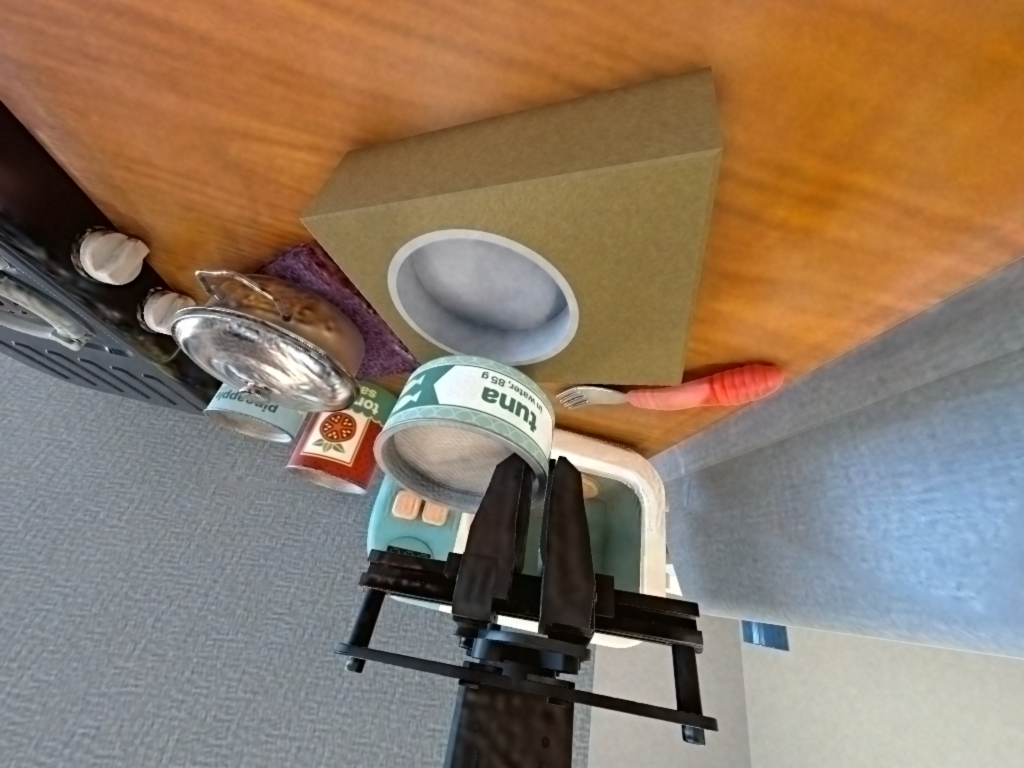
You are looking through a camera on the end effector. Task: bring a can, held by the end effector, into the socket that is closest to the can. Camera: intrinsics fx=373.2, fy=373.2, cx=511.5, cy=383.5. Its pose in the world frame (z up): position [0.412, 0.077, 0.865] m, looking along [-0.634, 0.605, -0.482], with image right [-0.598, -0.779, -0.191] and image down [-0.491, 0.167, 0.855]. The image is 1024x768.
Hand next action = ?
Tilt the can's tail end 2° right and 13° away from the camera, pivoting on its leading end. Shift the can 9.6 mm left and 29.2 mm towards the camera. Then push it straight in.

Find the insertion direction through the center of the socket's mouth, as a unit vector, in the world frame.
[0.00, 0.00, -1.00]

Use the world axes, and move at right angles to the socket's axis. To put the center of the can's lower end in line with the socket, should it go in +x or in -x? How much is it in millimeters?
+x, 26.2 mm

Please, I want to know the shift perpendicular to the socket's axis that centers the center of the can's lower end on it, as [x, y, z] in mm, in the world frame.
[26.2, -16.1, 0.0]

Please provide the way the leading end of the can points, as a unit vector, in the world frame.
[-0.18, 0.15, -0.97]
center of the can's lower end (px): [479, 410]
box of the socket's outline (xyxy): [396, 238, 569, 361]
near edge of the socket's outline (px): [498, 244]
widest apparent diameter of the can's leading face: 152 px
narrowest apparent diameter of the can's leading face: 92 px
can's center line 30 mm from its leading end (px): [460, 472]
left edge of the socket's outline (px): [395, 286]
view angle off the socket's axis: 52°
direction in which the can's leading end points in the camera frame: [0.18, -0.72, 0.67]
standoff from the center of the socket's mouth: 27.8 mm
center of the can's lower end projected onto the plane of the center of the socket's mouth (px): [493, 356]
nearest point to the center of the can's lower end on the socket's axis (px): [464, 371]
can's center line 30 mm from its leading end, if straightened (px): [461, 479]
